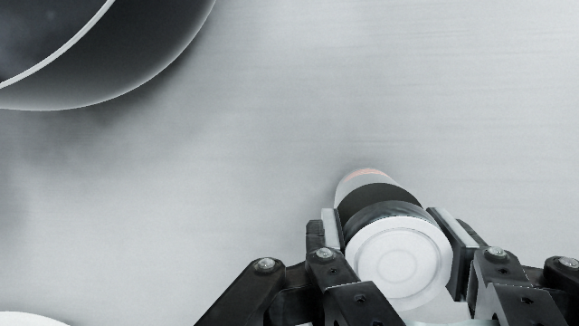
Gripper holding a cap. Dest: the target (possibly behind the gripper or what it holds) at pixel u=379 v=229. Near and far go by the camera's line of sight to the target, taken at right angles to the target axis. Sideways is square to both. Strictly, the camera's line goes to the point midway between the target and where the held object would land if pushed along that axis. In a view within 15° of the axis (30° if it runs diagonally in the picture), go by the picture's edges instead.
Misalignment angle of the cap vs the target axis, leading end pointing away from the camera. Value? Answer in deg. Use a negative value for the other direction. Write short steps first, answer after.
If it were straight, the cap would be seen about 17° from end-on
It's seen about 35° from end-on
Its rear end leans 35 - 17 = 18° farther from the camera, so its leading end points closer to the camera
So: -18

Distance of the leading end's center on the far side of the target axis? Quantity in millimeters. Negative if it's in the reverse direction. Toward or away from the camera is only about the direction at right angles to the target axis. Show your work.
Leading end at (389, 247), target at (379, 229)
Gap along the axis ≈ 12.1 mm
Pushed straight on, it lands at (385, 238)
Its miss has a component of 10.5 px farther from the camera
Scale that way ≈ 2.37 px/mm
Offset = 10.5 / 2.37 = 4.4 mm
So: +4.4
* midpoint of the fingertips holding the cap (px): (379, 226)
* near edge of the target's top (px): (360, 185)
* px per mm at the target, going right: 2.4
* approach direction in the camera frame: [0.14, -0.06, 0.99]
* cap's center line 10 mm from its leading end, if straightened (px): (392, 254)
